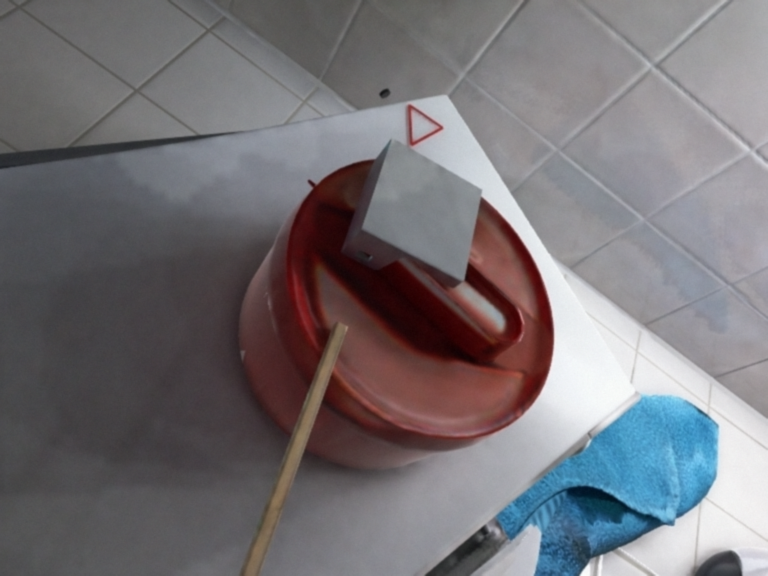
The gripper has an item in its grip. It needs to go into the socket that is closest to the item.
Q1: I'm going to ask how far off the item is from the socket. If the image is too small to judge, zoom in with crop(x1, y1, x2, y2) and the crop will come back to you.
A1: crop(260, 210, 450, 400)
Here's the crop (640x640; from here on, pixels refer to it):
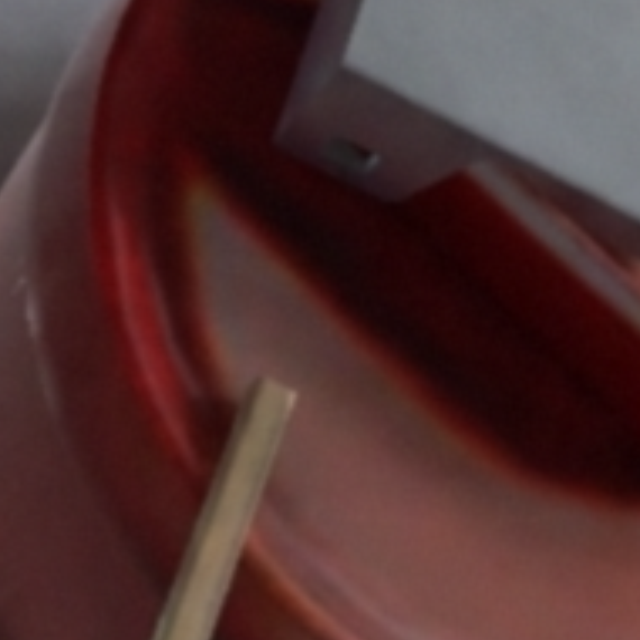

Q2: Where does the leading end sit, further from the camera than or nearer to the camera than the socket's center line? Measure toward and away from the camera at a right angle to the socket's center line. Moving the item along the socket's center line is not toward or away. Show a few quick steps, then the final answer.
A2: Leading end at (272, 390), socket at (349, 154)
Gap along the axis ≈ 30.1 mm
Pushed straight in, it lands at (345, 163)
Its miss has a component of 9.7 px further from the camera
Scale that way ≈ 5.25 px/mm
Offset = 9.7 / 5.25 = 1.8 mm
=> Further

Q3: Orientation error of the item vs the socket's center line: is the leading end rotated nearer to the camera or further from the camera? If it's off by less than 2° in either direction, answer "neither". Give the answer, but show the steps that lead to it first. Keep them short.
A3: If it were straight, the item would be seen about 61° from end-on
It's seen about 56° from end-on
Its rear end leans 61 - 56 = 5° nearer to the camera, so its leading end points further from the camera
=> Further

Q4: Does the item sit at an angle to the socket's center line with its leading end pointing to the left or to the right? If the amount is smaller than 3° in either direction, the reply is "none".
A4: none

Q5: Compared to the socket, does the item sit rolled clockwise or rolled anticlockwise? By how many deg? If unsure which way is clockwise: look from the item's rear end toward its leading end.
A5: Hard to tell from this view: probably between 17° clockwise and 16° anticlockwise. I'd look again from closer, or from another side.

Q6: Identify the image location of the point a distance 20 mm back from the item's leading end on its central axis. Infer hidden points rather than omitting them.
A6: (214, 550)

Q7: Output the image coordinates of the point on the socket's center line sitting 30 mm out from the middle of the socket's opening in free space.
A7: (276, 381)

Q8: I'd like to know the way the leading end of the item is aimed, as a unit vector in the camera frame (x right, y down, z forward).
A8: [0.24, -0.74, 0.63]

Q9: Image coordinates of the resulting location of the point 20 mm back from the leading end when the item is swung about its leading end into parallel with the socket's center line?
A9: (217, 561)

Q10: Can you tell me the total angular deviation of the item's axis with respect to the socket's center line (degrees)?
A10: 6
